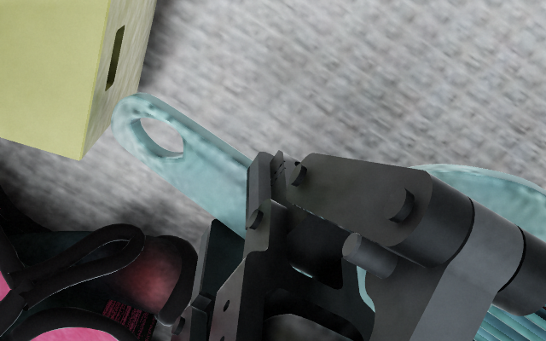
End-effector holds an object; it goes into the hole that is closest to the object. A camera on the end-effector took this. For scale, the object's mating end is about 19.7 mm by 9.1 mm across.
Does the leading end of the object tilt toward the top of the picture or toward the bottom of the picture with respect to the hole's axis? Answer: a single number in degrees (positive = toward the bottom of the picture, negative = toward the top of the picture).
-18.1

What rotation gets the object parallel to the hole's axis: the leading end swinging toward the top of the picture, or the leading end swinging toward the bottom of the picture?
down

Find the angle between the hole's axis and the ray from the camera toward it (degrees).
77.6

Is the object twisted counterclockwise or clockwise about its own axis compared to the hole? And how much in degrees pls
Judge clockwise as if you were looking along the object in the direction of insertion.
1.6 degrees clockwise

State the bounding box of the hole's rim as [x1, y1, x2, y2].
[104, 23, 125, 92]

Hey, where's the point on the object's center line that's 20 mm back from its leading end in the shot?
(169, 141)

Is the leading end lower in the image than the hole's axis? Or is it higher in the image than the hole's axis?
lower

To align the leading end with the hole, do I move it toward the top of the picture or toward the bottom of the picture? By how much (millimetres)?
14.1 mm up

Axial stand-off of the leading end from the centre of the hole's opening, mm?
4.8 mm

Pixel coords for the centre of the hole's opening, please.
(115, 58)

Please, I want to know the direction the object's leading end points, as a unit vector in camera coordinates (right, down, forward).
[-0.81, -0.58, 0.02]

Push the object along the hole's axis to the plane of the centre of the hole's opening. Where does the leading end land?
(104, 101)

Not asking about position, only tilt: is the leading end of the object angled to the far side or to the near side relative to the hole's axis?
far side

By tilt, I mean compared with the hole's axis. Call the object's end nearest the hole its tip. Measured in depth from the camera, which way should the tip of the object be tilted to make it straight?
Toward the camera

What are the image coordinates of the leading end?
(119, 105)

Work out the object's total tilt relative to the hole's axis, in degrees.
19.4
